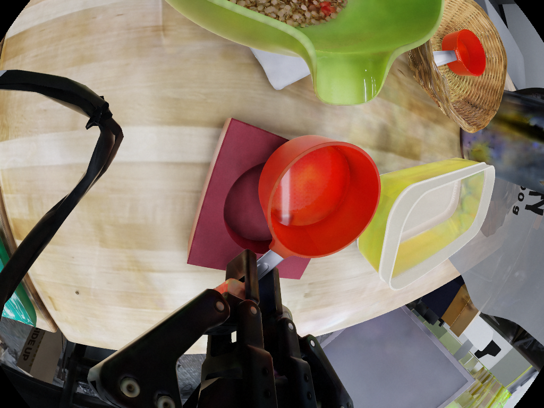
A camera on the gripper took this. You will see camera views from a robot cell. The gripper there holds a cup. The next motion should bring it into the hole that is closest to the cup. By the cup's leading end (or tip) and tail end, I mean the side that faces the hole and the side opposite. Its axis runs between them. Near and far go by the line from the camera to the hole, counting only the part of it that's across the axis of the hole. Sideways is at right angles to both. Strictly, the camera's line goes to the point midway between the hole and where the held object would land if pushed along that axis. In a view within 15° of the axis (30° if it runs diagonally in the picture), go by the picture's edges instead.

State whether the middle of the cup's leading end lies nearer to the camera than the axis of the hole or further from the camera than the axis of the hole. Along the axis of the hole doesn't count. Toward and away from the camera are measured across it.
Further
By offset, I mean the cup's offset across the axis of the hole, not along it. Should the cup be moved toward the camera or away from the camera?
toward the camera
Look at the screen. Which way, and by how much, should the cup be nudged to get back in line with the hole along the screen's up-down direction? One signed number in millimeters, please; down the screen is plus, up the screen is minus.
+29.1 mm
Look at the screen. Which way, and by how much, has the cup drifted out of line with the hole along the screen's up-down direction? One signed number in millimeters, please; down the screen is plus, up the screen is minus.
-29.1 mm
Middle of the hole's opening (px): [275, 211]
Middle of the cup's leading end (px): [308, 185]
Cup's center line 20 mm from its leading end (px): [320, 196]
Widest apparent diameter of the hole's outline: 101 px
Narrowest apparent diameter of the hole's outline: 88 px
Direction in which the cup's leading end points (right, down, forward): [-0.24, -0.42, 0.87]
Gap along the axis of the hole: 5.0 mm
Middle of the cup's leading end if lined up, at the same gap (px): [277, 214]
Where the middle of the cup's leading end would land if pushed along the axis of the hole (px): [304, 183]
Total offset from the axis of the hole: 29.2 mm
